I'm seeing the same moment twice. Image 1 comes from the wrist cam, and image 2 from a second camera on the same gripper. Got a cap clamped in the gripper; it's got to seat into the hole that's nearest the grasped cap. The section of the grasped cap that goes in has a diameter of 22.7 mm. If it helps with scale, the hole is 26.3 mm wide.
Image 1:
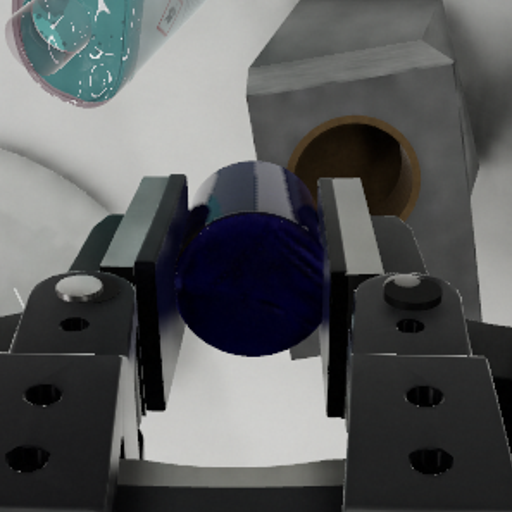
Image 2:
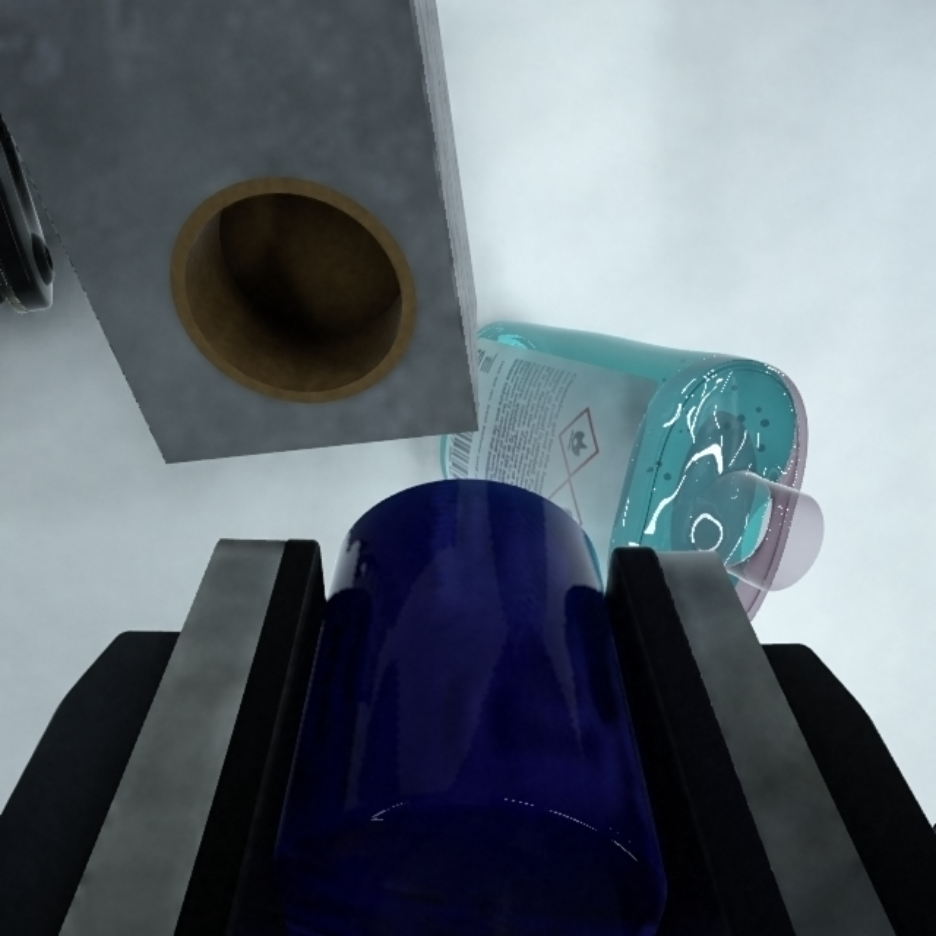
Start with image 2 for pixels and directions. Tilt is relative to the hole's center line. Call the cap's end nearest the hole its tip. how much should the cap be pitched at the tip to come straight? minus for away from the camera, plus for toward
+2°
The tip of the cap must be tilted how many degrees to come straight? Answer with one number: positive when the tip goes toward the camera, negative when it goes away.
+2°
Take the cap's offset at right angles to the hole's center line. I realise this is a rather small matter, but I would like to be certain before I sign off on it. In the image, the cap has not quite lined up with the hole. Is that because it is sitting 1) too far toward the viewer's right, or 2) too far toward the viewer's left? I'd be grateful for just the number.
1
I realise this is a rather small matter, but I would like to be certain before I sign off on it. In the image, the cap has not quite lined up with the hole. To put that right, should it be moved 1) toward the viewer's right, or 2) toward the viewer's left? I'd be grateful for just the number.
2
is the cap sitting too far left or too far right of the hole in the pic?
too far right
